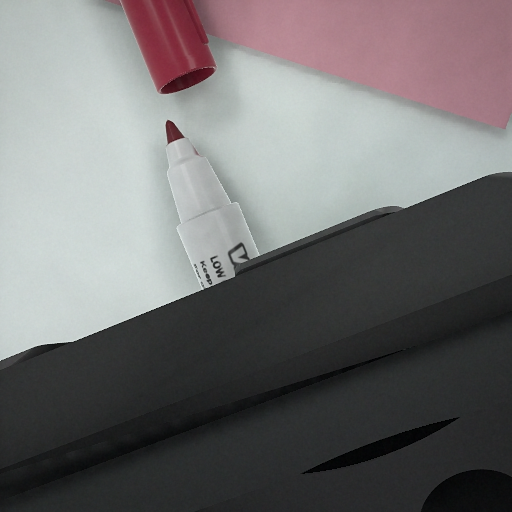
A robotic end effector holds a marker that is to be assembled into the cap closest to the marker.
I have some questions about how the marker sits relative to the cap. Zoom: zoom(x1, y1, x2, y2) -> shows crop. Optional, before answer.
zoom(80, 40, 270, 230)
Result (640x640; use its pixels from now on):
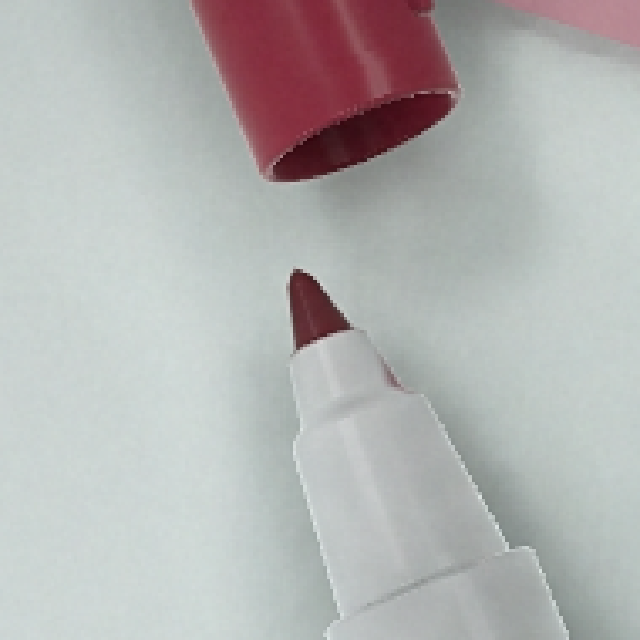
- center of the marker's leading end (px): (294, 267)
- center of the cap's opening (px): (363, 137)
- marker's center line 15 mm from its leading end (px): (374, 460)
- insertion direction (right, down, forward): [-0.38, -0.91, -0.16]
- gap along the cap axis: 6.1 mm
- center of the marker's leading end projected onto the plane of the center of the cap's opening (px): (259, 185)

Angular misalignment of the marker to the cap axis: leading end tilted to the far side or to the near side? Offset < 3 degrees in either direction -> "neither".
far side

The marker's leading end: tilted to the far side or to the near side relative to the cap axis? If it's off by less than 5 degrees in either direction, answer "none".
far side

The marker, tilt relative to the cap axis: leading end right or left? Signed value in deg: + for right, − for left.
1

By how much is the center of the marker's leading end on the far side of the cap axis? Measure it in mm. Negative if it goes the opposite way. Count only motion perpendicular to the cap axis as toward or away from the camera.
1.4
